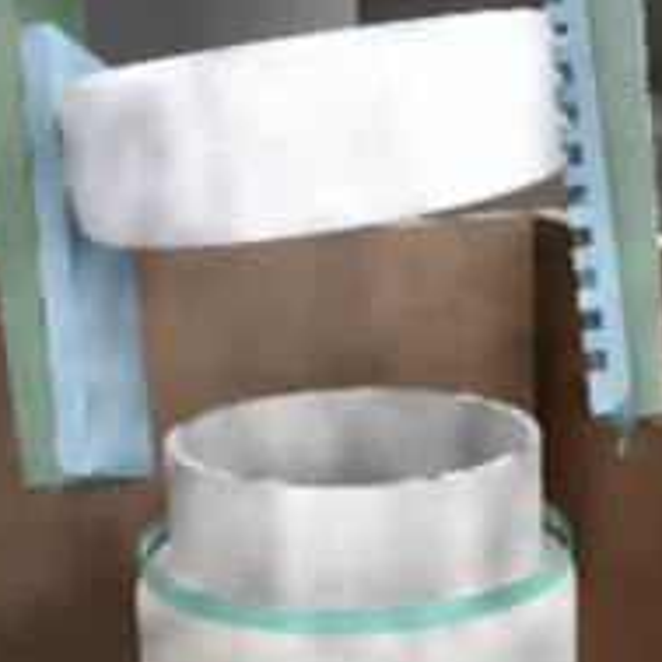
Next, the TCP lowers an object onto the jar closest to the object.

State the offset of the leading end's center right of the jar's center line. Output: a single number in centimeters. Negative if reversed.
-0.2
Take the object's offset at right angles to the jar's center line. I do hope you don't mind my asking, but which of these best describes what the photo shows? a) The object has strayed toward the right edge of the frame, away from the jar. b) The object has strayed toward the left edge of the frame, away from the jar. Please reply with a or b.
b
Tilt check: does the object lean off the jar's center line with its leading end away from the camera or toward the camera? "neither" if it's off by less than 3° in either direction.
neither
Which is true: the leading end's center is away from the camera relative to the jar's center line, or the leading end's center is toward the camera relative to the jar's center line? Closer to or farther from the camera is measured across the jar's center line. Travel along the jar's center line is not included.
toward
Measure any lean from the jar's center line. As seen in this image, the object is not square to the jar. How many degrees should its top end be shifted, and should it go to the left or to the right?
7 degrees, to the right
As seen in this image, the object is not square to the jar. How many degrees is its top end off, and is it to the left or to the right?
7 degrees, to the left
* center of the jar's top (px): (353, 432)
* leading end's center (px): (329, 197)
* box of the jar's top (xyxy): [165, 387, 541, 487]
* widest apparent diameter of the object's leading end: 495 px
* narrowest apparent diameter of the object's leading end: 63 px
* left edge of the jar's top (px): (164, 438)
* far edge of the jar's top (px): (351, 387)
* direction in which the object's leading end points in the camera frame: [0.14, 0.97, 0.22]
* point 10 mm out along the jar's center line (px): (351, 347)
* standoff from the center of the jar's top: 2.9 cm
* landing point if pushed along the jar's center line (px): (338, 473)
